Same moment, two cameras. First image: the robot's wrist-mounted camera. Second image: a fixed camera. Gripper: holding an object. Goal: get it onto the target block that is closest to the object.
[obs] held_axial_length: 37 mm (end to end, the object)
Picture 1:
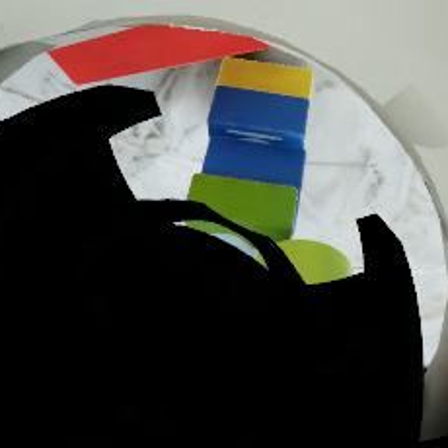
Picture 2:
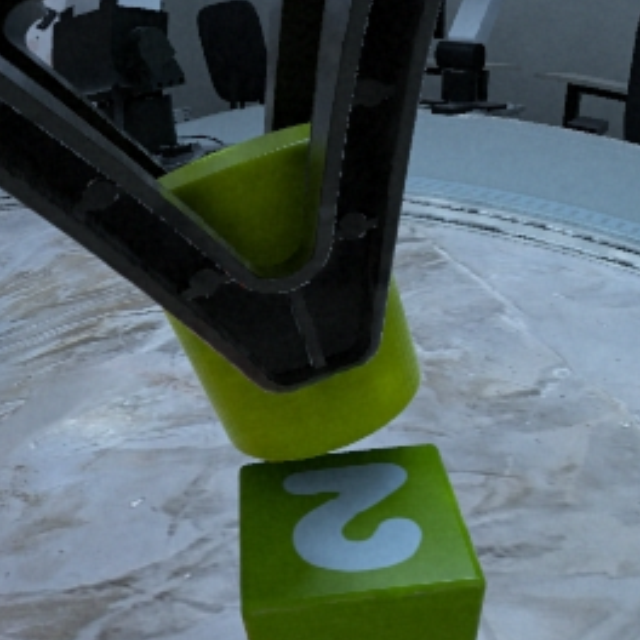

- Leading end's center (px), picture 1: (301,272)
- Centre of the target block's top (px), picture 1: (238,248)
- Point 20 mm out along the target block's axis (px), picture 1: (225,314)
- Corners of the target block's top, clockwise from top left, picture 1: (180,214), (291,229), (286,276), (195,264)
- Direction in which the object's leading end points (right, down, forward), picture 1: [0.03, -0.76, 0.65]
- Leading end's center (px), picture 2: (324,402)
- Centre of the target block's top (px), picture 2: (350,513)
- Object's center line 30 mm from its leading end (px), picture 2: (247,209)
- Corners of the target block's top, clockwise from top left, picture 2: (235,462), (436,438), (492,581), (240,615)
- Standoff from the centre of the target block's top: 5.4 mm
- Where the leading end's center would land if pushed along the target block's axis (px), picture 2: (326,433)
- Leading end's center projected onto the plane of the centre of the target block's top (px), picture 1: (304,255)
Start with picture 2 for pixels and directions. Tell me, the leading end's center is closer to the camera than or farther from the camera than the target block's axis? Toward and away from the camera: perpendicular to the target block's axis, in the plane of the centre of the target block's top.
Farther
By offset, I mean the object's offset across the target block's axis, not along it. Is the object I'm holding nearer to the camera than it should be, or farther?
It's farther than it should be.
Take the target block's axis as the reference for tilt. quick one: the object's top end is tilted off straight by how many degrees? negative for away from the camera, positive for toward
-2°
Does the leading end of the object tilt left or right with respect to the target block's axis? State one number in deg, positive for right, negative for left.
15
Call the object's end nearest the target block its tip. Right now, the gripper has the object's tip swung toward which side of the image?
Right
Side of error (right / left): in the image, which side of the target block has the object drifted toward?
Left
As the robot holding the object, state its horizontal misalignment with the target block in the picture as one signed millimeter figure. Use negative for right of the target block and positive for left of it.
+2.6 mm
